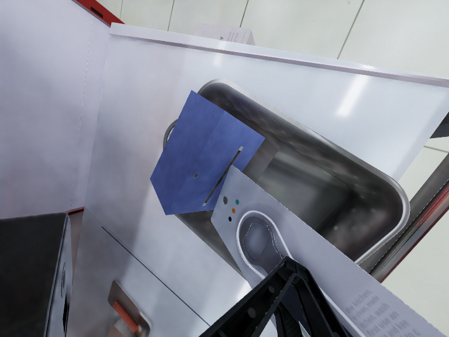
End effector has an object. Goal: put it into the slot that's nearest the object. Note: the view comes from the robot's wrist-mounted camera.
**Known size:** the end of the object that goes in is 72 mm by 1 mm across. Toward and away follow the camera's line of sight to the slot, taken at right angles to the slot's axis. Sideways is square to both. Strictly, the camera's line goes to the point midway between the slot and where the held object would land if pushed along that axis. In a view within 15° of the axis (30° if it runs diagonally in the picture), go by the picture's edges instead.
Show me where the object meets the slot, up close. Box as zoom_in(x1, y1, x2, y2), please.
zoom_in(140, 110, 310, 280)
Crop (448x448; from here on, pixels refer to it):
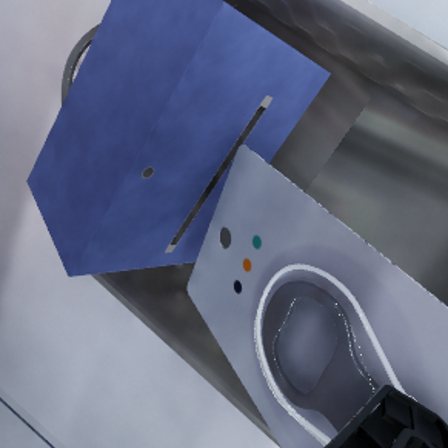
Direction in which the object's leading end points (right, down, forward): [-0.50, -0.45, 0.74]
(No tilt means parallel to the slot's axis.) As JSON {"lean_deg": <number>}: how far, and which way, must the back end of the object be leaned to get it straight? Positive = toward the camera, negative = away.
{"lean_deg": -13}
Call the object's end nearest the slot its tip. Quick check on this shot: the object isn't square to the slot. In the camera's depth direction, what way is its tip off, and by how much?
Away from the camera, 13°
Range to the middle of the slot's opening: 16.5 cm
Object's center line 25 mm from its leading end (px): [244, 261]
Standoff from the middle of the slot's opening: 13 mm
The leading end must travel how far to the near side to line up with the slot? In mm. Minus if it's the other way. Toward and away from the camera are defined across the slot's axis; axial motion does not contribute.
1
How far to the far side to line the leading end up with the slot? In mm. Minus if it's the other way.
-1
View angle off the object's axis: 48°
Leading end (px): [211, 221]
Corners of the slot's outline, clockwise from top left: [260, 105], [266, 108], [176, 244], [169, 245]
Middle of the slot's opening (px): [214, 180]
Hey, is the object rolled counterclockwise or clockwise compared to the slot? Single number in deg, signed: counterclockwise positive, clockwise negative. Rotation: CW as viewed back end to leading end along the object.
10
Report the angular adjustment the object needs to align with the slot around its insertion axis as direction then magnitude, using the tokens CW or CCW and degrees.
CW 10
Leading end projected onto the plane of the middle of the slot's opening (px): [194, 200]
